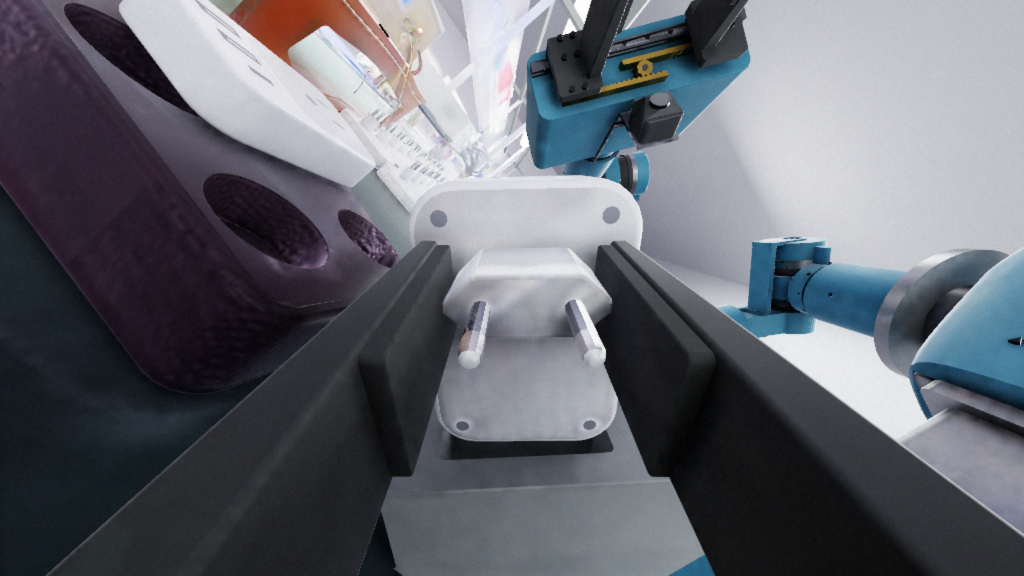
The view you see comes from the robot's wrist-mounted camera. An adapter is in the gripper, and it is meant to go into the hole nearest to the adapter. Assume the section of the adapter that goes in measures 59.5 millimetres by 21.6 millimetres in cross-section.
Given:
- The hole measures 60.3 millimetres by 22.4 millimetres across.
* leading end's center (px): [525, 419]
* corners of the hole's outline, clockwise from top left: [447, 409], [595, 403], [615, 452], [437, 460]
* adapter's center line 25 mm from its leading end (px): [524, 364]
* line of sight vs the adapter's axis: 44 deg
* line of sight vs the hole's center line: 42 deg
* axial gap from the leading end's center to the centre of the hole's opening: 2.6 mm
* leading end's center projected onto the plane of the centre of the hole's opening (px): [524, 424]
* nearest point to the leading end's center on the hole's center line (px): [525, 423]
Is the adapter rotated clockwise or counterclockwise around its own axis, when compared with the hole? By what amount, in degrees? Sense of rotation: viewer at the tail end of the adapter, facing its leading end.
4 deg clockwise
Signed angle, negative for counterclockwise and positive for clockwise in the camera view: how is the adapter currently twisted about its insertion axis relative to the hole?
4°
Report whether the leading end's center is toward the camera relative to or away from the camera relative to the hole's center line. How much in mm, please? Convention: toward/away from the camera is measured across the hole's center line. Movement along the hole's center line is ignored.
1.9 mm away
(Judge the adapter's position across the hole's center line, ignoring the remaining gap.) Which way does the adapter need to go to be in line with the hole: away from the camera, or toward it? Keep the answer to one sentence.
It needs to go toward the camera.
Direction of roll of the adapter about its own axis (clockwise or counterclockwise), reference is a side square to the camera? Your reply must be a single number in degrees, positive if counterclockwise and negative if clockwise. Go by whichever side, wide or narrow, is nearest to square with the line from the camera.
1
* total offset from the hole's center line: 1.9 mm
